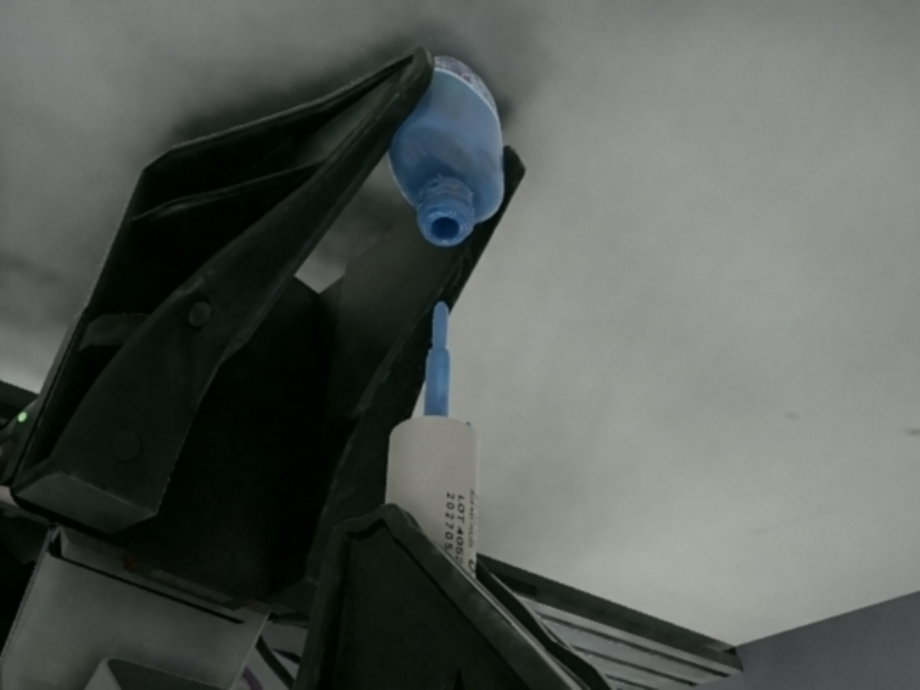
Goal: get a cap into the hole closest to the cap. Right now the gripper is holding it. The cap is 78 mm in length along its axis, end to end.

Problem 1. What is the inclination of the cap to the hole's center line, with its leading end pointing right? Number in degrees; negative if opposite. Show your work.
Leading end at x=441, y=303
50 mm back along its center line: x=430, y=517
If it were straight, that would be at x=436, y=516
The difference has a component of 5.8 px left
At about 5.8 px/mm, that's 5.8 / 5.8 = 1.0 mm
Its back end leans asin(1.0 / 50) = 1° that way, so its leading end points right
Answer: +1

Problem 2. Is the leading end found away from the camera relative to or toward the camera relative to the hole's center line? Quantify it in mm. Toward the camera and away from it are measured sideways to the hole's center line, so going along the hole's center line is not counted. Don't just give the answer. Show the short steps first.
Leading end at x=441, y=303, hole at x=445, y=228
Gap along the axis ≈ 16.1 mm
Pushed straight in, it lands at x=442, y=252
Its miss has a component of 23.4 px away from the camera
Scale that way ≈ 3.33 px/mm
Offset = 23.4 / 3.33 = 7.0 mm
Answer: Away, 7.0 mm

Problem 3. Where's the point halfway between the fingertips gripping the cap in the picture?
x=453, y=535

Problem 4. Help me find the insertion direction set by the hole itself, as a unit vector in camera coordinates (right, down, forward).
[0.00, -0.77, 0.64]

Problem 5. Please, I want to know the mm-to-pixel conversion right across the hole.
4.5

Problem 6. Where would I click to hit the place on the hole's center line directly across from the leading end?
x=443, y=280
